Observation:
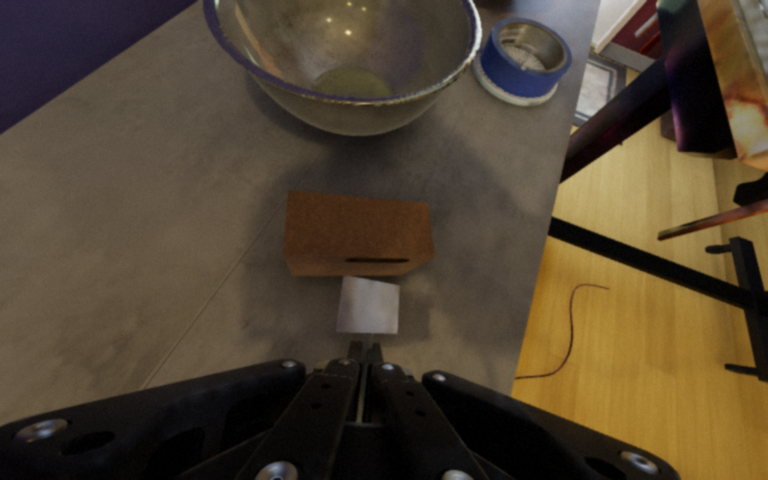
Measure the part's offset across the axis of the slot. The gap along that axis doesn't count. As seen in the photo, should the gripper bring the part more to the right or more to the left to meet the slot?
It should bring it more to the right.
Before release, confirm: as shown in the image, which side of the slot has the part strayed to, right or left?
Left
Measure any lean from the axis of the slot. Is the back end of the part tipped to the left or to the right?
left
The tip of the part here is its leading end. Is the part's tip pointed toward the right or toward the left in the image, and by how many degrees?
Toward the right, 8°
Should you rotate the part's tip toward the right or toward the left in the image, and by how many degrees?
Toward the left, 8°
